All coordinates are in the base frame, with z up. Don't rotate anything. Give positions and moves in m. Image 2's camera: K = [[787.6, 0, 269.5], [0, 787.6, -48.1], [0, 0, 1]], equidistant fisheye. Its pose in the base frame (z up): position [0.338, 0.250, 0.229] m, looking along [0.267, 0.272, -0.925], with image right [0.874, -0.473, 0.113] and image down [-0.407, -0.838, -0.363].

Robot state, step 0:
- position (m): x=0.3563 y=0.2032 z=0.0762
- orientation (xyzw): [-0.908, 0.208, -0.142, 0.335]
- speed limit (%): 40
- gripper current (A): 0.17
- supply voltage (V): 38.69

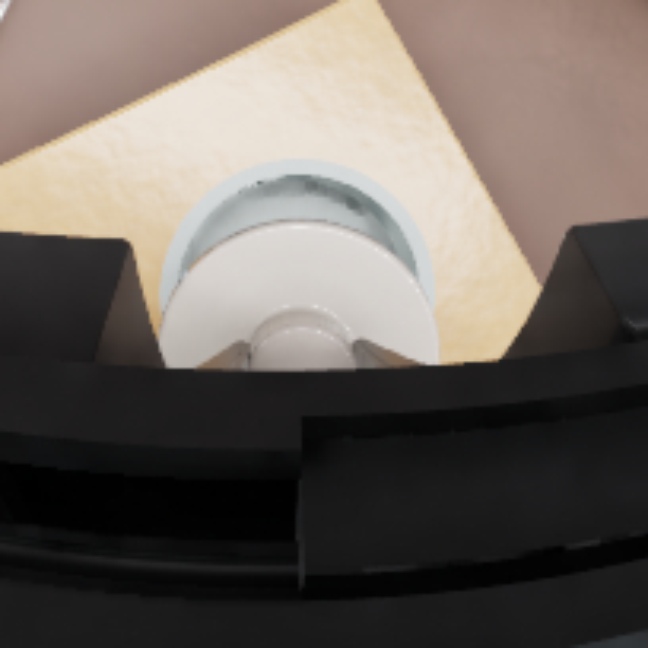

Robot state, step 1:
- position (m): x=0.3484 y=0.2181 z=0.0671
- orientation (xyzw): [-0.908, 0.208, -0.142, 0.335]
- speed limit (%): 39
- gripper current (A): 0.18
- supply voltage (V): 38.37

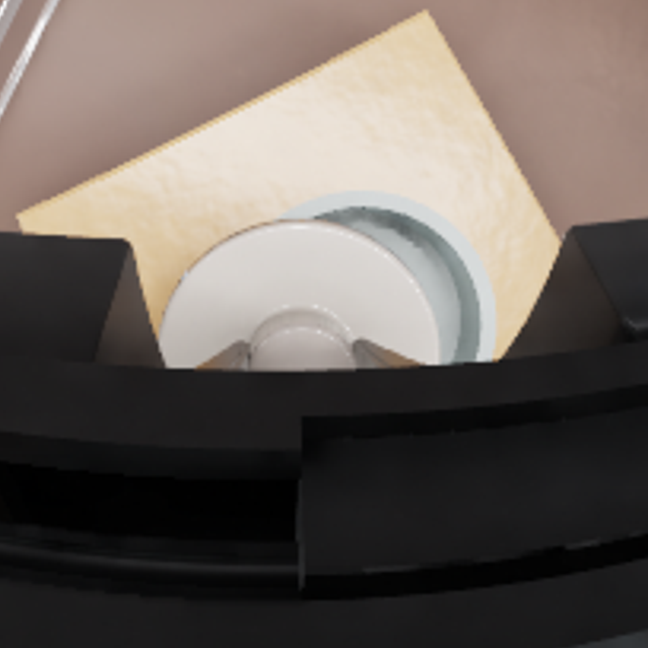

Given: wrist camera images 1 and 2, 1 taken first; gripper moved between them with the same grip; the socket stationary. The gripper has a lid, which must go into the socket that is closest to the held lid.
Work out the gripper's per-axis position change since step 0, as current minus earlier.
x=-0.0079 y=0.0149 z=-0.0091
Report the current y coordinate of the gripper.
0.2181 m
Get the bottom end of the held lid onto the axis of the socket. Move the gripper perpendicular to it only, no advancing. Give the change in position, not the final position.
x=0.0185 y=-0.0075 z=0.0000
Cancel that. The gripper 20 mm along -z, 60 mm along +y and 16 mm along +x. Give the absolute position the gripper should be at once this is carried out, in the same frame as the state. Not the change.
x=0.3644 y=0.2781 z=0.0471
